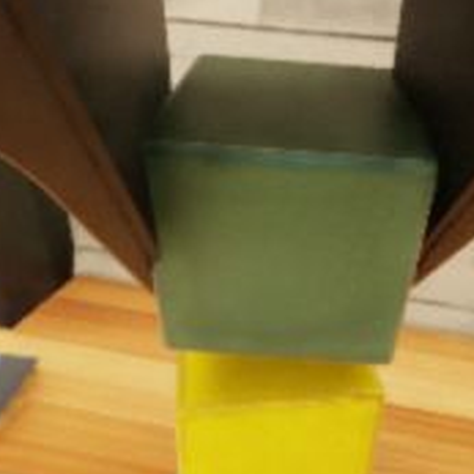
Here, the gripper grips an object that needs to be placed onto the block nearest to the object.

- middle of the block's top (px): (272, 333)
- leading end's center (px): (285, 285)
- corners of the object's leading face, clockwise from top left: (206, 223), (376, 236), (393, 370), (160, 354)
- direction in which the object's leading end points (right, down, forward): [-0.07, 0.81, 0.58]
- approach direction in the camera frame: [-0.07, 0.88, 0.46]
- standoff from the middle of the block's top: 8.8 mm
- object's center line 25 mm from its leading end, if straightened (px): (294, 120)
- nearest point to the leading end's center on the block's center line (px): (274, 286)
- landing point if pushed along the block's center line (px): (282, 333)

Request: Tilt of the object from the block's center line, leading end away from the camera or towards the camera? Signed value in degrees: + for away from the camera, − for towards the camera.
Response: 8

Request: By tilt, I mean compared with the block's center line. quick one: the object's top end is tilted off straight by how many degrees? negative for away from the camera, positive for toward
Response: +8°

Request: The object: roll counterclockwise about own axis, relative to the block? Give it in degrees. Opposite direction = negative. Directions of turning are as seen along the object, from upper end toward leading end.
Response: -12

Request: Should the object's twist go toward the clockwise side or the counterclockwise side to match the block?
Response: counterclockwise

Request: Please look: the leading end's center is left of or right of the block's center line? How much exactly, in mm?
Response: right, 1.7 mm

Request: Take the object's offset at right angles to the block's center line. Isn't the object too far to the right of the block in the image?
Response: Yes
